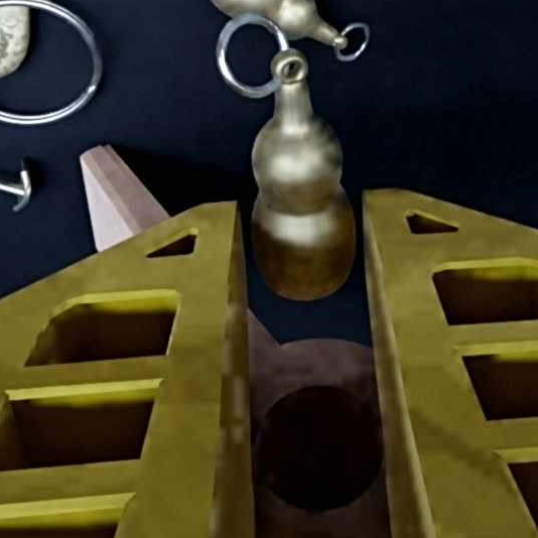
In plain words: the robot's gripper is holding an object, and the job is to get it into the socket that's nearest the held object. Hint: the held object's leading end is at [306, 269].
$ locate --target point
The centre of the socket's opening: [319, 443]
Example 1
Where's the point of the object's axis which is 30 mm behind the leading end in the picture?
[286, 25]
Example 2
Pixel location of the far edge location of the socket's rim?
[314, 385]
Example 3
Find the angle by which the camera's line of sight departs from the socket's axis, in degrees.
37°
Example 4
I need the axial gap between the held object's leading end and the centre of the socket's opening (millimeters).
23.1 mm
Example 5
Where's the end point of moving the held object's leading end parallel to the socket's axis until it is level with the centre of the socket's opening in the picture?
[317, 422]
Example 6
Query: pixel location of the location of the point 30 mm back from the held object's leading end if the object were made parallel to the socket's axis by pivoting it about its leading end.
[289, 27]
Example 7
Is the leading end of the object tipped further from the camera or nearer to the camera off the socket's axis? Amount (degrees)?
nearer, 1°
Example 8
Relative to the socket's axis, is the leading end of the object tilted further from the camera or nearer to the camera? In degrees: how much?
nearer, 1°
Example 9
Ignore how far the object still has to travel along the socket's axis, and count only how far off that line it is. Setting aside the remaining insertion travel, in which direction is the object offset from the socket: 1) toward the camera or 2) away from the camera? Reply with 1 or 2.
2
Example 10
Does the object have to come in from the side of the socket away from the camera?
Yes
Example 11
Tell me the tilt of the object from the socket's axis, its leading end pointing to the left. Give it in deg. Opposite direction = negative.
-1
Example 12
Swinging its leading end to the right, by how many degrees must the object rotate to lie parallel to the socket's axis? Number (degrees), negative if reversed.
-1
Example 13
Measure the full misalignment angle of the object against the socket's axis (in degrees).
1°
